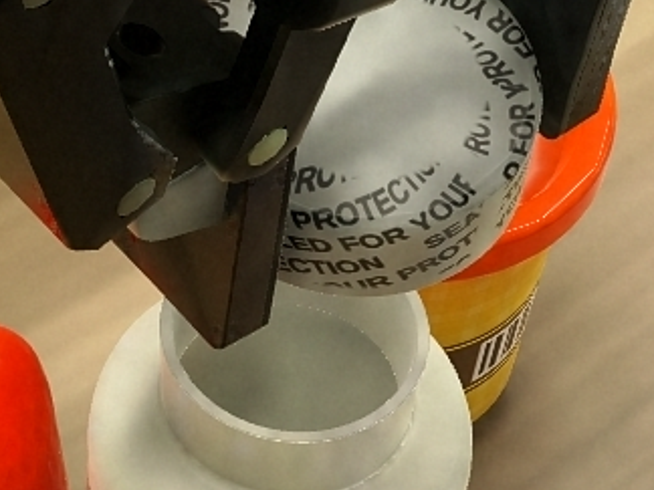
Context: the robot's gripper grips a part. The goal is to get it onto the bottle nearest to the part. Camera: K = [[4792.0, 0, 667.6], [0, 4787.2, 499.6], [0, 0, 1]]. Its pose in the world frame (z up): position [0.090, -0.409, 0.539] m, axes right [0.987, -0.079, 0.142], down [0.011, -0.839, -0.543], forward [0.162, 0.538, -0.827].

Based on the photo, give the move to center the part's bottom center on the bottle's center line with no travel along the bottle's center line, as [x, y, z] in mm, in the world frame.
[-3.9, -1.0, 0.0]

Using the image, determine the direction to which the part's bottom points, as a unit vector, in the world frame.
[0.01, 0.03, -1.00]

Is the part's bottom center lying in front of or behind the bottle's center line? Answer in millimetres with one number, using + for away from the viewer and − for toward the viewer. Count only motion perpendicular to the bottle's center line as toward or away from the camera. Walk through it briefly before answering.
Bottom at [351, 162], bottle at [295, 329]
Gap along the axis ≈ 31.2 mm
Pushed straight on, it lands at [328, 323]
Its miss has a component of 11.0 px away from the viewer
Scale that way ≈ 6.99 px/mm
Offset = 11.0 / 6.99 = 1.6 mm
Answer: 1.6

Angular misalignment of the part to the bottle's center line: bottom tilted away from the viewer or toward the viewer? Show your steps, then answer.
If it were straight, the part would be seen about 37° from end-on
It's seen about 36° from end-on
Its top leans 37 - 36 = 1° toward the viewer, so its bottom points away from the viewer
Answer: Away
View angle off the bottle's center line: 35°
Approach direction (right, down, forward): [-0.14, 0.54, 0.83]
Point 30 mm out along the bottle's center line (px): [316, 175]
